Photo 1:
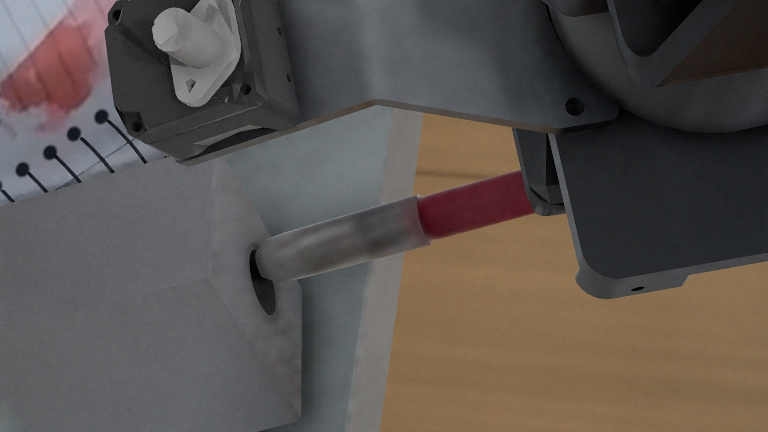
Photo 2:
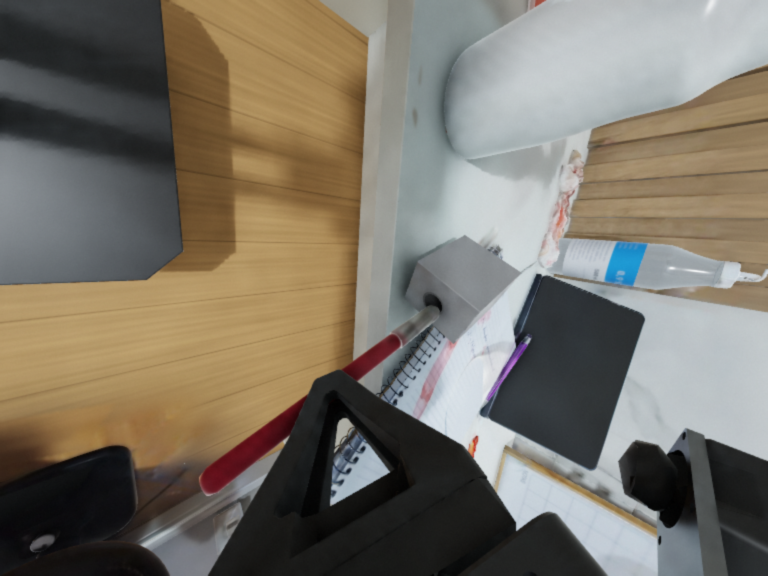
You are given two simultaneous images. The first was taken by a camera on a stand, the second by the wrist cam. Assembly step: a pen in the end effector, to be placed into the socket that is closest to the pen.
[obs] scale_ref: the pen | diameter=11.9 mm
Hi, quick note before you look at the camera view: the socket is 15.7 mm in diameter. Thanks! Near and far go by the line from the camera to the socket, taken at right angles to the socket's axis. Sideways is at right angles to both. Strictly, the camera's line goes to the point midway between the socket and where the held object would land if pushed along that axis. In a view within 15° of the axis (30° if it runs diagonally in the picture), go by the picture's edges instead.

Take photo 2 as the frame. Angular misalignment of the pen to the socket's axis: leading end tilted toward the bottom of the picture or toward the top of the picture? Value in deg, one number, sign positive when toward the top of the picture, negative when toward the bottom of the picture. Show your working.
Leading end at [436, 309]
50 mm back along its center line: [385, 348]
If it were straight, that would be at [385, 348]
The difference has a component of 0.5 px toward the top of the picture
At about 1.7 px/mm, that's 0.5 / 1.7 = 0.3 mm
Its tail end leans asin(0.3 / 50) = 0° that way
=> 0

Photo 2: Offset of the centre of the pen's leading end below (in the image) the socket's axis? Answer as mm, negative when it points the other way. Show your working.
Leading end at [436, 309], socket at [433, 303]
Gap along the axis ≈ 0.7 mm
Pushed straight in, it lands at [437, 308]
Its miss has a component of 6.6 px toward the bottom of the picture
Scale that way ≈ 1.41 px/mm
Offset = 6.6 / 1.41 = 4.7 mm
=> +4.7
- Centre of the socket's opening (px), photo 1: [262, 282]
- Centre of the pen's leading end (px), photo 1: [258, 265]
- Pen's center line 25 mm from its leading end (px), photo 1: [359, 237]
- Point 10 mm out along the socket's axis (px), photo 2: [424, 310]
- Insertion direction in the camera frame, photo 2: [0.73, -0.43, 0.53]
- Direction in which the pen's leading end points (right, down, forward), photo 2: [0.74, -0.42, 0.53]
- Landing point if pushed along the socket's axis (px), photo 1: [255, 265]

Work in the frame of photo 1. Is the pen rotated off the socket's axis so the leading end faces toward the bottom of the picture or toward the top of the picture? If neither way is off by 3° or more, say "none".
none
